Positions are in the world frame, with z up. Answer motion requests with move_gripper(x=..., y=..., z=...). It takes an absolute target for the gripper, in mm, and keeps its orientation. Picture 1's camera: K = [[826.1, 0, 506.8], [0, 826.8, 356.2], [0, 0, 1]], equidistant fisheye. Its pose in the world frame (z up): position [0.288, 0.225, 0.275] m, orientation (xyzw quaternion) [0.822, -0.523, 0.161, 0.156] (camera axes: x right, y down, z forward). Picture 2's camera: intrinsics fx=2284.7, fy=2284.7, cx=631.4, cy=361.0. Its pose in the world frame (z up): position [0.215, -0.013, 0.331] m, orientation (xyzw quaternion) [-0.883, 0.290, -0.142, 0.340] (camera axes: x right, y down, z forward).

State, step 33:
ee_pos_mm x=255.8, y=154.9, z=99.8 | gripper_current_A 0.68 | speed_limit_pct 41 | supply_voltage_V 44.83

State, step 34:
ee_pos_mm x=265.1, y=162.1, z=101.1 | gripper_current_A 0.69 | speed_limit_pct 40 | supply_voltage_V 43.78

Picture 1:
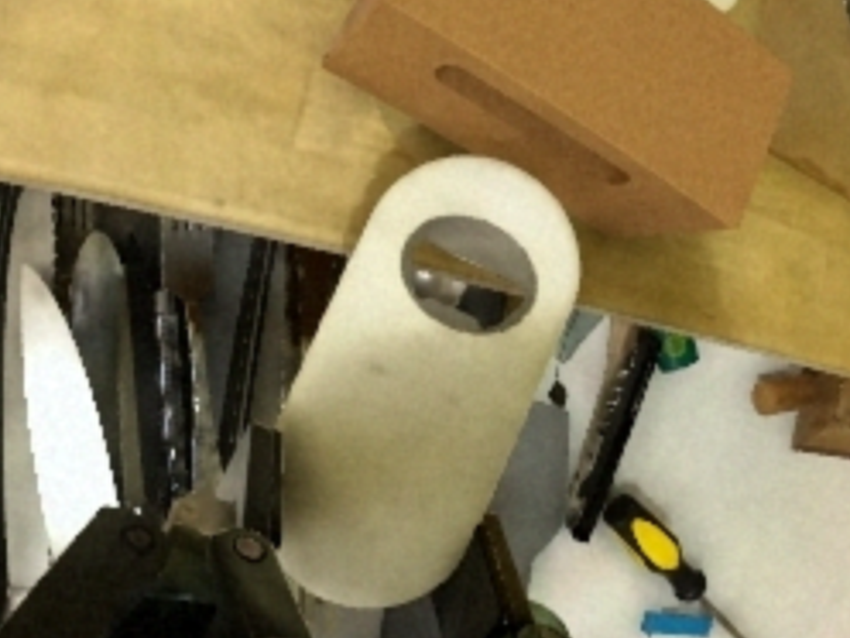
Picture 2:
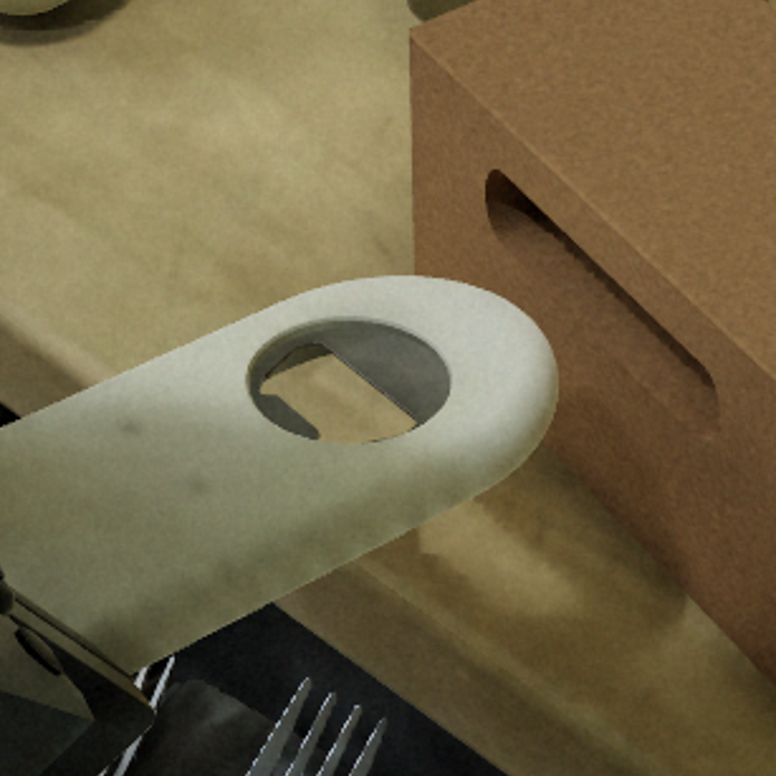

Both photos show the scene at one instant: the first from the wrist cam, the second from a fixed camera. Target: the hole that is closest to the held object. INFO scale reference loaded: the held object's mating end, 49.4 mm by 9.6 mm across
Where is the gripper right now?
x=265.1, y=162.1, z=101.1

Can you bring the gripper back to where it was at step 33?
move_gripper(x=255.8, y=154.9, z=99.8)
